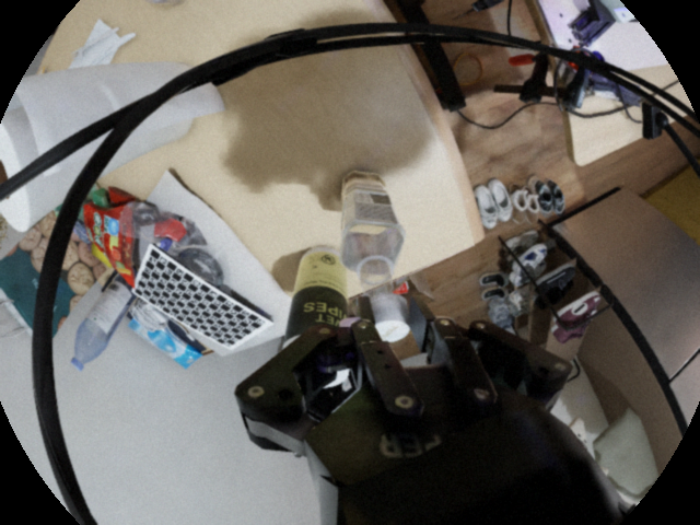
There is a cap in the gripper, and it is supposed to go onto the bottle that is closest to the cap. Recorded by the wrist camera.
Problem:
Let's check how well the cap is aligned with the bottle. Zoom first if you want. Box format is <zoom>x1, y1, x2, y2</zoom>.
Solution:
<zoom>310, 240, 430, 360</zoom>
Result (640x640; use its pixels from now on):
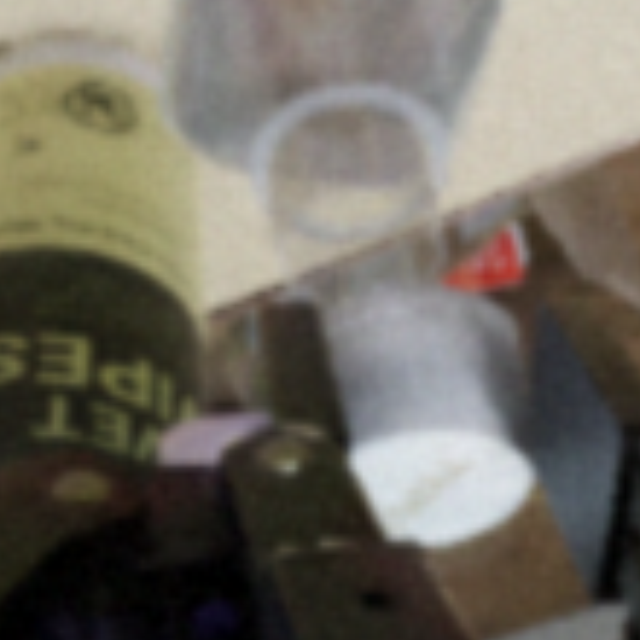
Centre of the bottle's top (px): (361, 252)
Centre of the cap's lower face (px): (398, 358)
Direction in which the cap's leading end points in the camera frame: [-0.04, -0.69, 0.72]
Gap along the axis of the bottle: 25.7 mm
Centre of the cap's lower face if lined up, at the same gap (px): (378, 378)
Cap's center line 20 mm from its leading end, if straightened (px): (415, 474)
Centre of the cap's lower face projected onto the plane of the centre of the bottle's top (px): (380, 232)
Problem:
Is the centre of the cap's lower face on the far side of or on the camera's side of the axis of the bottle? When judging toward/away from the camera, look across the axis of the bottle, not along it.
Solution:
Camera's side
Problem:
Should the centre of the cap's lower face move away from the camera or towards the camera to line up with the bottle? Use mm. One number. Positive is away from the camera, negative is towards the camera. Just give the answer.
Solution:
3.4
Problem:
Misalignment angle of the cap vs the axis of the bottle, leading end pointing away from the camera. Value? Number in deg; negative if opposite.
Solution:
-7.4
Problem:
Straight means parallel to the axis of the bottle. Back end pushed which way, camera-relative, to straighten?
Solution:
Toward the camera.
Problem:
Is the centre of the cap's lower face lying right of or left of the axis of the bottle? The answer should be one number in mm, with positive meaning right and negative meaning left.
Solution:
3.1
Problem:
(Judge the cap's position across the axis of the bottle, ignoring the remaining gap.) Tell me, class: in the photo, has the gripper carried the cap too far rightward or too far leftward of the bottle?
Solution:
It has carried it too far rightward.
